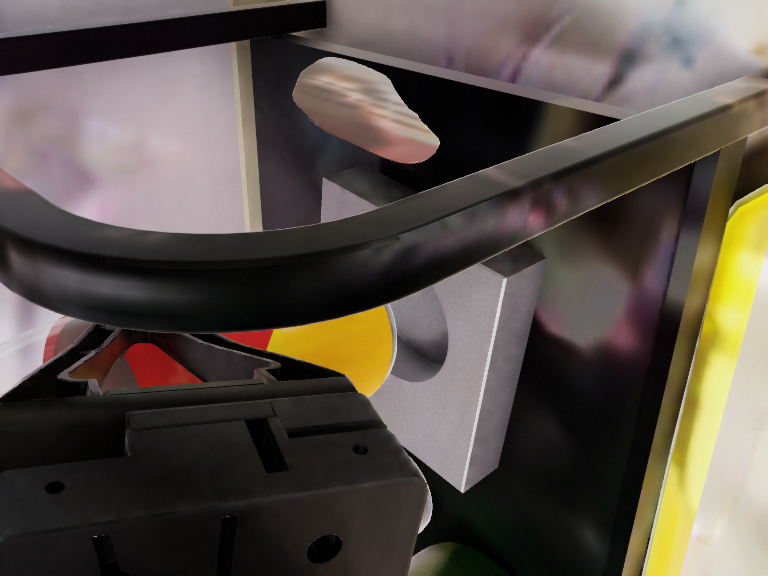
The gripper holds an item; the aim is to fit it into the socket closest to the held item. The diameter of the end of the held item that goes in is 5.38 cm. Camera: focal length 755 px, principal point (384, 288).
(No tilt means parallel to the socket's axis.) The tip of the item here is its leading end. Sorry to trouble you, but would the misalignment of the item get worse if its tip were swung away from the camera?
Yes

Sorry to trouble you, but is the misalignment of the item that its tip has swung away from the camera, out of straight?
Yes

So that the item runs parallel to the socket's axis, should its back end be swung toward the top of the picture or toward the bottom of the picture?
down

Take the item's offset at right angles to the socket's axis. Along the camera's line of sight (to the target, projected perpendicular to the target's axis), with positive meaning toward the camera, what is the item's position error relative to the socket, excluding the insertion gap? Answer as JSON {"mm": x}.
{"mm": 9.3}

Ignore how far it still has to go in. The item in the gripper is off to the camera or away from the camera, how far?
To the camera, 9.3 mm.
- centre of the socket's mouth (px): (394, 316)
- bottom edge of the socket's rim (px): (425, 381)
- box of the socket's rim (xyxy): [347, 248, 448, 382]
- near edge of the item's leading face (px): (392, 302)
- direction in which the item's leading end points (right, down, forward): [0.64, -0.20, 0.74]
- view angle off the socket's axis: 52°
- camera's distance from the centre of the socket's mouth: 29.2 cm
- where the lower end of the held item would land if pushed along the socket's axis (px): (402, 297)
